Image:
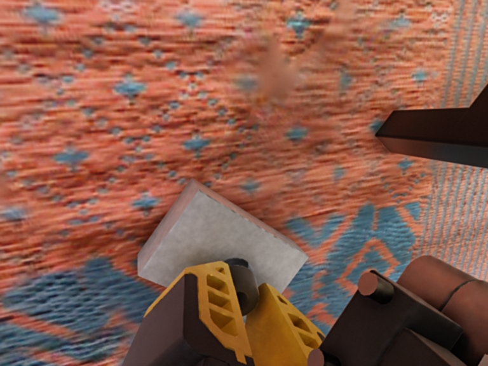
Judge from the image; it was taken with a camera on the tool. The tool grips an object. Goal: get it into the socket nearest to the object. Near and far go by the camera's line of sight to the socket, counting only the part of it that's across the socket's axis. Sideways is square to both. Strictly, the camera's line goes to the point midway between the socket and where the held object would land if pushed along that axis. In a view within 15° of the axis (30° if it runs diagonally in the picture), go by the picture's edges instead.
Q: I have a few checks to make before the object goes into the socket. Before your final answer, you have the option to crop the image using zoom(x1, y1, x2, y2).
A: zoom(190, 210, 290, 310)
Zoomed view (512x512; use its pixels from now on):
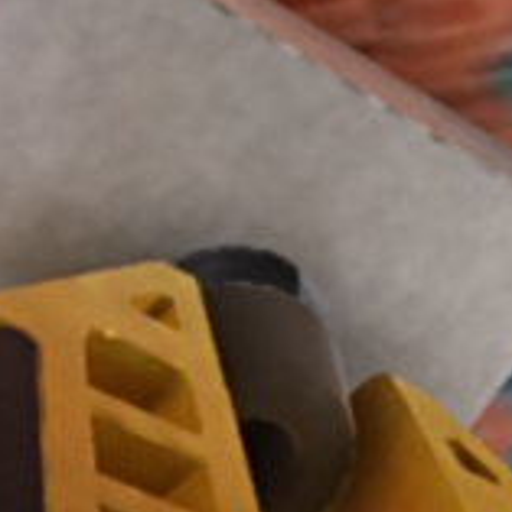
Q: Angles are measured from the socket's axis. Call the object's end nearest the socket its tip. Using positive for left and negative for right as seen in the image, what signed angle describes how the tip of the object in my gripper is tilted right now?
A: -8.2°
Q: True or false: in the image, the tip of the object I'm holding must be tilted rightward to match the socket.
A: False
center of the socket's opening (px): (212, 352)
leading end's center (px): (219, 374)
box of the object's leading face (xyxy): [101, 278, 334, 466]
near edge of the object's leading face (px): (177, 288)
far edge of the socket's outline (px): (253, 436)
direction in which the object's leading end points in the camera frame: [-0.21, -0.38, 0.90]
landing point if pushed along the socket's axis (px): (209, 353)
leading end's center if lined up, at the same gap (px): (222, 373)
